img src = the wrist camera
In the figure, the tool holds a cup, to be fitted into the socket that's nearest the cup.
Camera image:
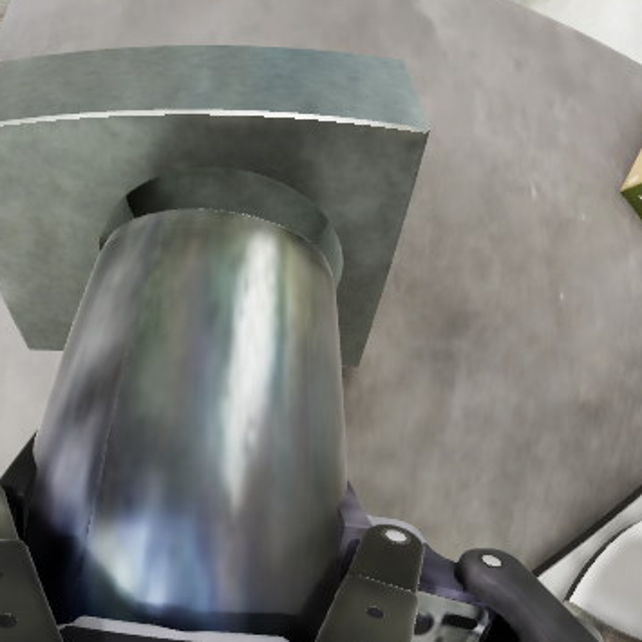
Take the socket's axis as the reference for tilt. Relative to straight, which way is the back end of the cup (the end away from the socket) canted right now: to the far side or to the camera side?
Far side

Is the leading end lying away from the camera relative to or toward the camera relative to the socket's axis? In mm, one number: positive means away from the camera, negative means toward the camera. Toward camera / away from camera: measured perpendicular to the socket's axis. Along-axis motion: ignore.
-16

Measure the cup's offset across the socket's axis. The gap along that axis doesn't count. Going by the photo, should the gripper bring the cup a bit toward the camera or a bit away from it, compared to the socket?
A bit away from the camera, 16 mm.
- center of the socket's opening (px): [219, 266]
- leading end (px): [217, 267]
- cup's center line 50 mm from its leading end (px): [192, 457]
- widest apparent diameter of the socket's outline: 244 px
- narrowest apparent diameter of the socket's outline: 169 px
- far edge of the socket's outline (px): [210, 337]
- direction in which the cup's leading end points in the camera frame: [0.11, -0.98, 0.16]
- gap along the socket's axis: 16 mm
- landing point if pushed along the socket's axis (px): [222, 226]
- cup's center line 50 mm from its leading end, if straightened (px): [195, 439]
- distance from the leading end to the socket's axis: 16 mm
